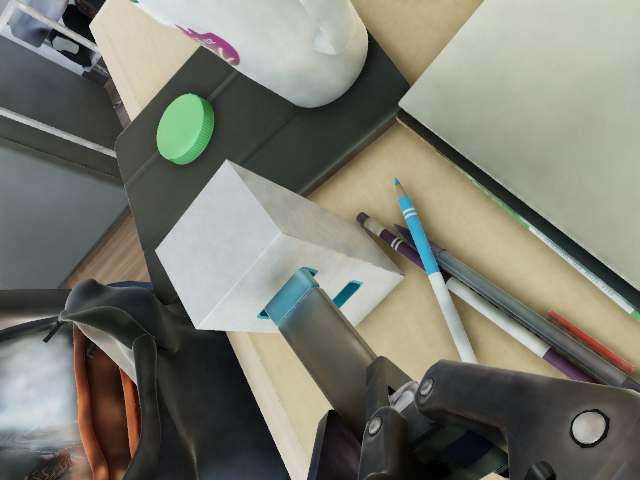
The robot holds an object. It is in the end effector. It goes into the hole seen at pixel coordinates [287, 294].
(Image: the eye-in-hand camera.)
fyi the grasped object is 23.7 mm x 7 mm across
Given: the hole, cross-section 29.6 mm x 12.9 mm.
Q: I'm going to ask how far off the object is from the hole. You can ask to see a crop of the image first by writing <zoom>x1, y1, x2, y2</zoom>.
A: <zoom>120, 170, 420, 470</zoom>
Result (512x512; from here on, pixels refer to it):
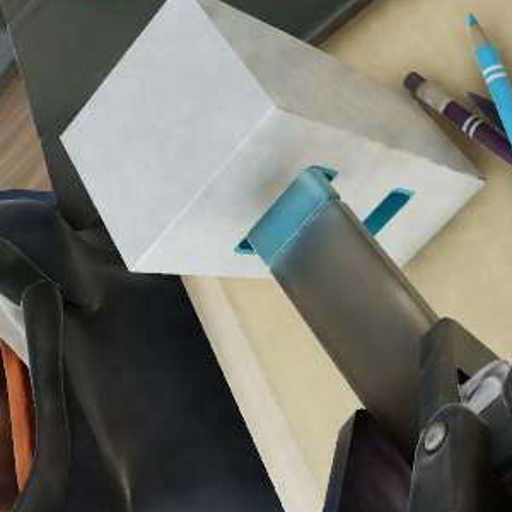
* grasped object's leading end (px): (281, 201)
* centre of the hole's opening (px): (286, 211)
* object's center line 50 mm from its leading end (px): (409, 372)
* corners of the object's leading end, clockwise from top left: (304, 164), (320, 168), (259, 237), (241, 235)
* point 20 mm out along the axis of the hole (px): (326, 270)
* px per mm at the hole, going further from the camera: 1.8
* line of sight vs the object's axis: 62°
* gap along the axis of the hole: 6.1 mm
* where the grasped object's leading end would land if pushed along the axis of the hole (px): (268, 183)
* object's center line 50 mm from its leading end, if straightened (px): (402, 376)
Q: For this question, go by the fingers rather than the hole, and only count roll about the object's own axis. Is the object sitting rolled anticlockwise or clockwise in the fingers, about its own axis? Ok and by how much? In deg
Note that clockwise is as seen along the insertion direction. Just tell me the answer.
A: clockwise, 2°
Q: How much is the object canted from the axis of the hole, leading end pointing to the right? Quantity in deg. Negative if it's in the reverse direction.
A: -2
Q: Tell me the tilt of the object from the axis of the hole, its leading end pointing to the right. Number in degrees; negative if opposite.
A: -2
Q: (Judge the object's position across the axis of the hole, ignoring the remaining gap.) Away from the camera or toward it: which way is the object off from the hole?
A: toward
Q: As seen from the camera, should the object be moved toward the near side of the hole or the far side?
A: far
